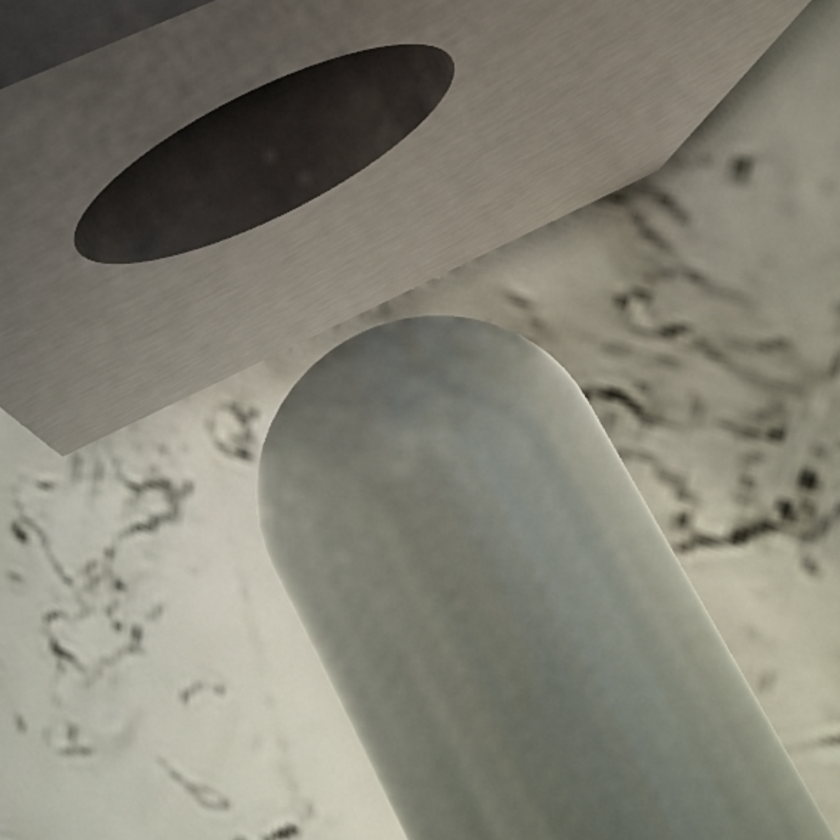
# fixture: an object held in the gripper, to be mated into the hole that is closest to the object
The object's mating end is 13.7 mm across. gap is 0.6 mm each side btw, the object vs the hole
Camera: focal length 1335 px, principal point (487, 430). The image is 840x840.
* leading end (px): (355, 339)
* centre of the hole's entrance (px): (270, 161)
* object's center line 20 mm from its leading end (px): (600, 804)
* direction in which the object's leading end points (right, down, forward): [-0.47, -0.88, 0.10]
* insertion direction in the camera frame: [-0.46, -0.88, 0.04]
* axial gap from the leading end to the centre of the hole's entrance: 6.5 mm
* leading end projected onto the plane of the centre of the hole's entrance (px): (279, 192)
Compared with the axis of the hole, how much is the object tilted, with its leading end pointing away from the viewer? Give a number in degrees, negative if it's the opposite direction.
3
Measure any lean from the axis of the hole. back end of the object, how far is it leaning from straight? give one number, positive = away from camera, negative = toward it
-3°
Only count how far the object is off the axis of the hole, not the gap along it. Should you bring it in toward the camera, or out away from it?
In toward the camera
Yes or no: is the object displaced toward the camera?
No
